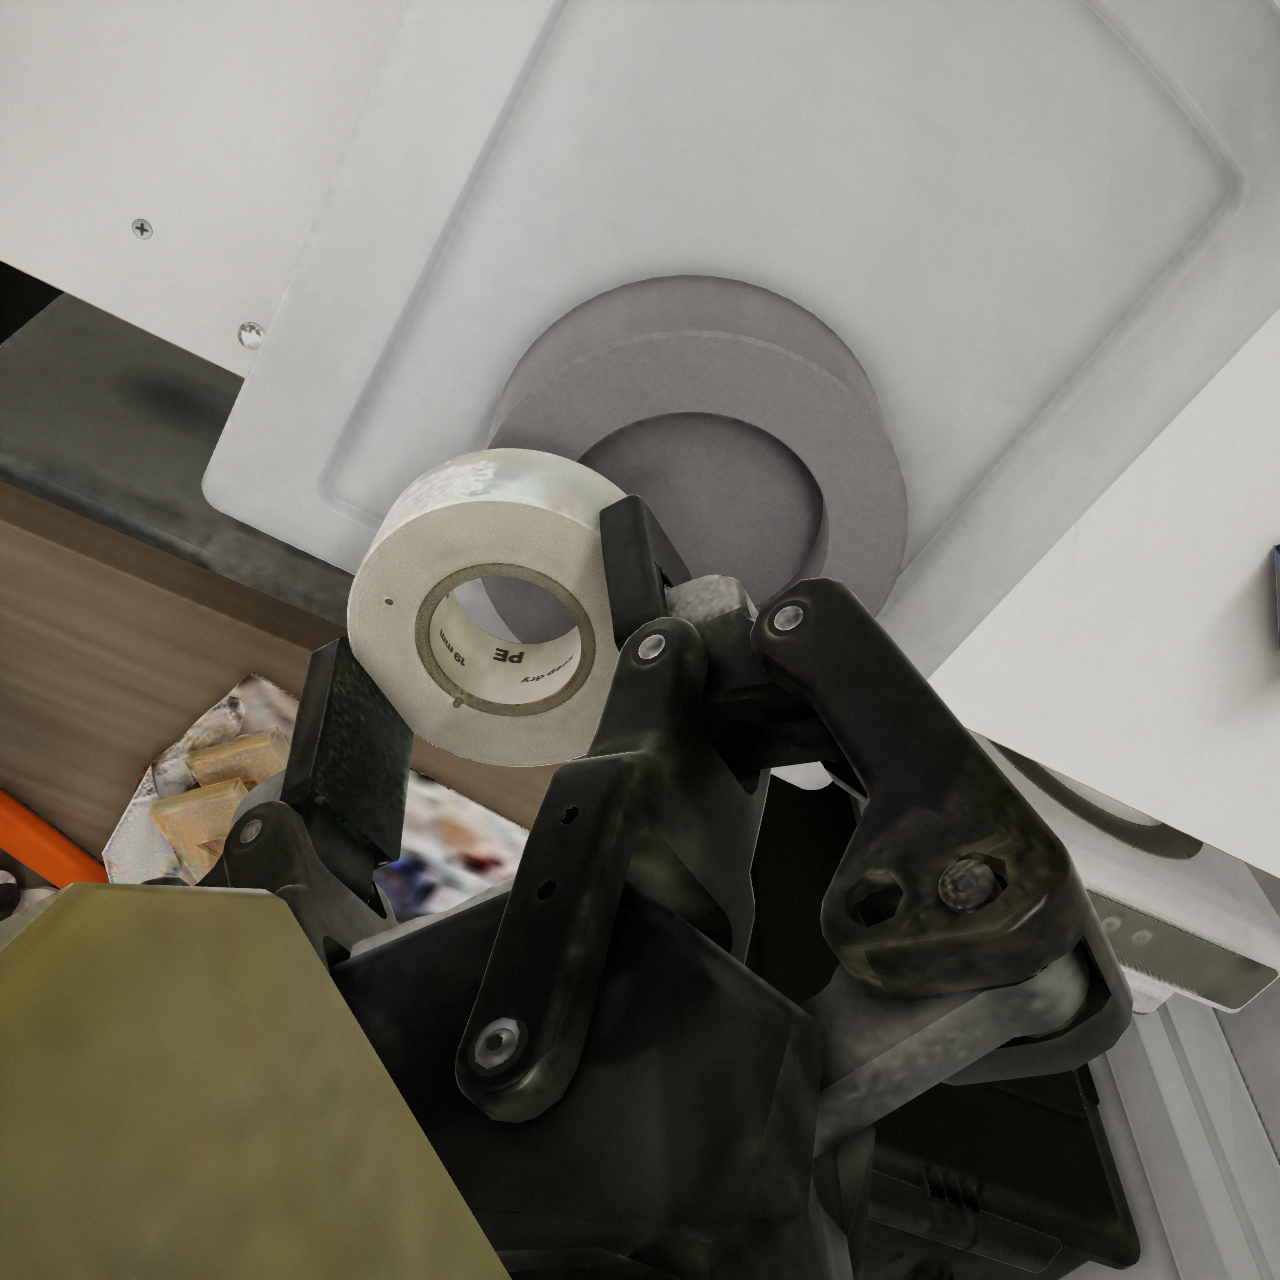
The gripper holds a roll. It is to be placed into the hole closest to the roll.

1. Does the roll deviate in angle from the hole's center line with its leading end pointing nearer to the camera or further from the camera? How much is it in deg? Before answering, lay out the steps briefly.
If it were straight, the roll would be seen about 33° from end-on
It's seen about 31° from end-on
Its tail end leans 33 - 31 = 2° nearer to the camera, so its leading end points further from the camera
Final answer: 2° further
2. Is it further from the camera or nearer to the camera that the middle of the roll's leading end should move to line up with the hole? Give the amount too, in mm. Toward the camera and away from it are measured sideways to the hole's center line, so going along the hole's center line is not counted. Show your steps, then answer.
Leading end at (522, 584), hole at (688, 541)
Gap along the axis ≈ 30.0 mm
Pushed straight in, it lands at (536, 505)
Its miss has a component of 23.9 px nearer to the camera
Scale that way ≈ 4.22 px/mm
Offset = 23.9 / 4.22 = 5.7 mm
Final answer: 5.7 mm further
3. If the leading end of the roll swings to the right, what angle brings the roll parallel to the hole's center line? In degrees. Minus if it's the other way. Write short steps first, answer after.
Leading end at (522, 584)
20 mm back along its center line: (504, 643)
If it were straight, that would be at (510, 648)
The difference has a component of 5.3 px to the left
At about 5.89 px/mm, that's 5.3 / 5.89 = 0.9 mm
Its tail end leans asin(0.9 / 20) = 3° that way, so its leading end points to the right
Final answer: -3
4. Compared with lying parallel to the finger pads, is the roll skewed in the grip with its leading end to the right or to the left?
right
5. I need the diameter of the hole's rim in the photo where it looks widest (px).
280
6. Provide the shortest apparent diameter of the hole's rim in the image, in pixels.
241
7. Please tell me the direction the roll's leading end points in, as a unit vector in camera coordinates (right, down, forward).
[0.06, -0.54, 0.84]
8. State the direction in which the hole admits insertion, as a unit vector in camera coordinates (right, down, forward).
[0.02, -0.58, 0.81]
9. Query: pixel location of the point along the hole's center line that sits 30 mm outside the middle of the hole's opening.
(690, 623)
